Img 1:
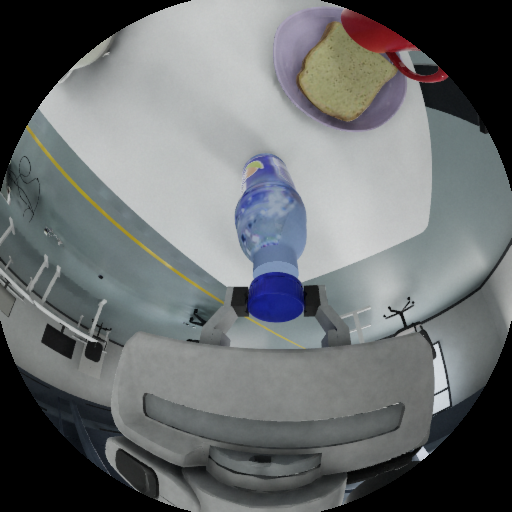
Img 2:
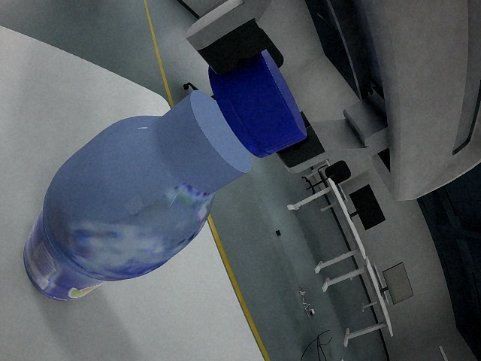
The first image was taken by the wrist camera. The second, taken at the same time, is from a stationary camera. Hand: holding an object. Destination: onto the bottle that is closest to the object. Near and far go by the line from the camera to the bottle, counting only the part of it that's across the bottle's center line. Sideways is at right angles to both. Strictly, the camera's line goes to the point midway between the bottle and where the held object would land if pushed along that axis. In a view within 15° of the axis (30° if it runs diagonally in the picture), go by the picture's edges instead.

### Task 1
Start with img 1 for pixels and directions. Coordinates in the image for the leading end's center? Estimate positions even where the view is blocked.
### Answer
(276, 290)
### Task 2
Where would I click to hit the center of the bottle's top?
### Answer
(275, 276)
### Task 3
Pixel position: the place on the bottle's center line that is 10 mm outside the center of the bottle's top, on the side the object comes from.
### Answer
(276, 287)
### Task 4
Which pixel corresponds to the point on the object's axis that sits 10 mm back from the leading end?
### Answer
(276, 301)
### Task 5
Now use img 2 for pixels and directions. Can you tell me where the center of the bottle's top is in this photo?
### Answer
(223, 129)
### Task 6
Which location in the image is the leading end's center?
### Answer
(240, 107)
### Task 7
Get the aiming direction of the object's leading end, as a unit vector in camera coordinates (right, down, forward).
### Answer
[-0.85, 0.34, 0.41]
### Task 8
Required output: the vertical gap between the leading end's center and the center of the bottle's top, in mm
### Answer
8
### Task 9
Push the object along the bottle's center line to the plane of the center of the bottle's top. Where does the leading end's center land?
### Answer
(223, 119)
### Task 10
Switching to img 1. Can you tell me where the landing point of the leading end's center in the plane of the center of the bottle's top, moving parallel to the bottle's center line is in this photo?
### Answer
(275, 281)
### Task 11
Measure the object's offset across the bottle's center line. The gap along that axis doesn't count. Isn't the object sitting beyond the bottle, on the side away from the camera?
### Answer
Yes
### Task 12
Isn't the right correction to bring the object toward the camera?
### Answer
Yes
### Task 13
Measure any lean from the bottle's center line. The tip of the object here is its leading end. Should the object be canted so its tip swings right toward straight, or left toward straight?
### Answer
Left
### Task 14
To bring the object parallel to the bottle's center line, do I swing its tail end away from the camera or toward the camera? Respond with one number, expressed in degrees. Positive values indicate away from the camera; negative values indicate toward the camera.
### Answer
7
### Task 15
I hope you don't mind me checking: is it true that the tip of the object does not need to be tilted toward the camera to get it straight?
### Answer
No
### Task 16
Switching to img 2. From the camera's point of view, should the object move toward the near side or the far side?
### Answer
Toward the near side.
